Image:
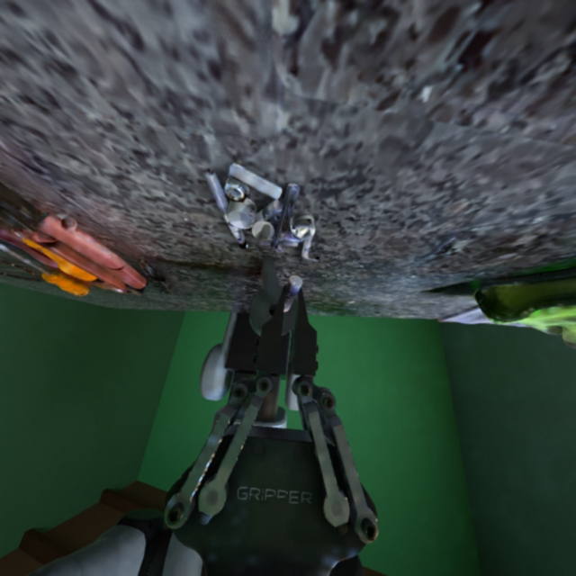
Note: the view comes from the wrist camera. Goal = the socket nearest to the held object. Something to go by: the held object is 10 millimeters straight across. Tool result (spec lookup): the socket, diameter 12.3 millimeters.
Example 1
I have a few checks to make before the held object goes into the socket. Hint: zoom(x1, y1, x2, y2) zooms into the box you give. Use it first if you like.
zoom(230, 250, 330, 350)
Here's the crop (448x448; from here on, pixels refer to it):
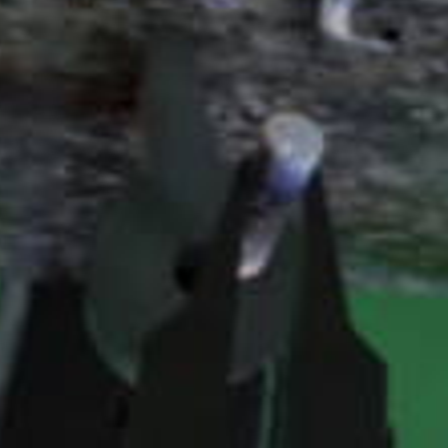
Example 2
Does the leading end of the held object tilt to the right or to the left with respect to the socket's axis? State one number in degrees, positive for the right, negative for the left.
-1
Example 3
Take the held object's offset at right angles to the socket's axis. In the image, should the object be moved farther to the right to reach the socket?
No
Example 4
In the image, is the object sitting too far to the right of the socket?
Yes
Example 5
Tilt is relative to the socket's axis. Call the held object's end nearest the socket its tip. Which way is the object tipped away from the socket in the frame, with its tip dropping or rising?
dropping
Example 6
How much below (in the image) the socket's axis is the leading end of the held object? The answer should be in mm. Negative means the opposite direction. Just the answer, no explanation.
-1
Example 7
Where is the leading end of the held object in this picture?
(239, 254)
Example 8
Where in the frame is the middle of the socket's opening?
(201, 268)
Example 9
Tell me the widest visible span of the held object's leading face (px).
50
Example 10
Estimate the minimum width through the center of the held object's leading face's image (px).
44
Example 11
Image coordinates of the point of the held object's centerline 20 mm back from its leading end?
(260, 209)
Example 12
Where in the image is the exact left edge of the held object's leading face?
(214, 253)
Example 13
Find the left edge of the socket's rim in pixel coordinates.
(171, 266)
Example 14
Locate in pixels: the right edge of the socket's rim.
(230, 269)
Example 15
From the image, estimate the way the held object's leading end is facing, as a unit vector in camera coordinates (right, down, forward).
[-0.20, 0.49, 0.85]
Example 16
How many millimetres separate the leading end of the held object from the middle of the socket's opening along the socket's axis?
Can't tell exactly from nearly end-on: probably 0 to 16 mm. A look from the side would help.
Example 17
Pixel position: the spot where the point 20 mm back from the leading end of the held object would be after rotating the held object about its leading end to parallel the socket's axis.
(258, 229)
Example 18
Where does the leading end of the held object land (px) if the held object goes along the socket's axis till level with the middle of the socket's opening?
(230, 265)
